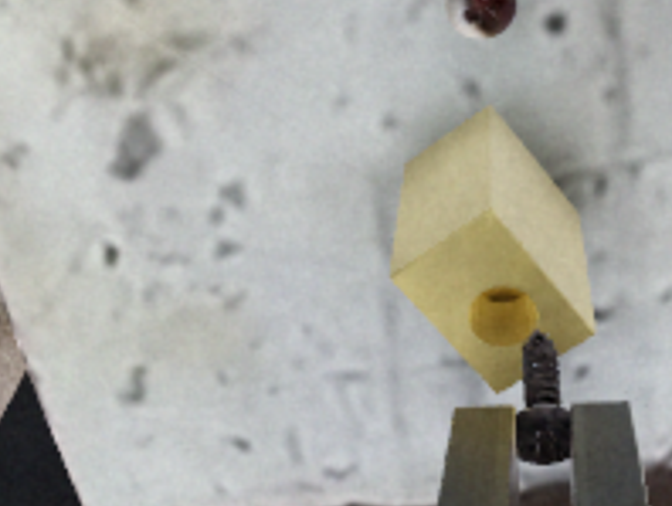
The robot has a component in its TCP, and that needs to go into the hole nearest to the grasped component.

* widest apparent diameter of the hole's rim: 70 px
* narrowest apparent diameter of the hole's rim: 59 px
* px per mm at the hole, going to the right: 8.5
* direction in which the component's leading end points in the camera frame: [-0.03, -0.80, 0.60]
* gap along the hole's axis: 1 mm
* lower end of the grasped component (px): (537, 332)
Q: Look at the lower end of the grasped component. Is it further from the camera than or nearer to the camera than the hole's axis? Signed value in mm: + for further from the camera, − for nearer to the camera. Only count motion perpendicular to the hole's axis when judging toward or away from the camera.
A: +1
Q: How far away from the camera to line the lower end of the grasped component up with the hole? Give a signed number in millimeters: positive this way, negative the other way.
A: -1
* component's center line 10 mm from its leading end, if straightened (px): (540, 380)
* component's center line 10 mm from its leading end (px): (541, 400)
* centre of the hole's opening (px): (502, 317)
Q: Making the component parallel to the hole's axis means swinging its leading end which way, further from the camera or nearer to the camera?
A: further
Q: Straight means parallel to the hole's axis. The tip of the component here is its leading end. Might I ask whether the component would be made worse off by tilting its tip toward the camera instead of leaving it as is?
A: Yes
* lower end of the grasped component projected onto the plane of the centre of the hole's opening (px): (537, 326)
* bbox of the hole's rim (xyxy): [468, 287, 537, 346]
